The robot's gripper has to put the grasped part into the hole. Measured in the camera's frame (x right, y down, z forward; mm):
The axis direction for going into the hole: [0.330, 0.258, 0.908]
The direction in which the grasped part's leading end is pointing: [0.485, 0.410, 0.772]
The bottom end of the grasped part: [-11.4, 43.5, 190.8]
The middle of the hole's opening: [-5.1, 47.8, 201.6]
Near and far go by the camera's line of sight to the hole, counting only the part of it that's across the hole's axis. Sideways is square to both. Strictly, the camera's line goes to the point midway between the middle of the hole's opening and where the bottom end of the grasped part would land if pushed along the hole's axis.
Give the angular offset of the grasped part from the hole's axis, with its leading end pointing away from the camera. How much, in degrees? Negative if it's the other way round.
-12

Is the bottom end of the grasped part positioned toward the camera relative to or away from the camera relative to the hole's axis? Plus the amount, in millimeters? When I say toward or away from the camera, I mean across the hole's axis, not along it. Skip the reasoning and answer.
Away, 2.2 mm

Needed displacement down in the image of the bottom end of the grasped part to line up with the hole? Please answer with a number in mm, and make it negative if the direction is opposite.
0.9

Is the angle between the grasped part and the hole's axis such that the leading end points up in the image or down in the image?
Down
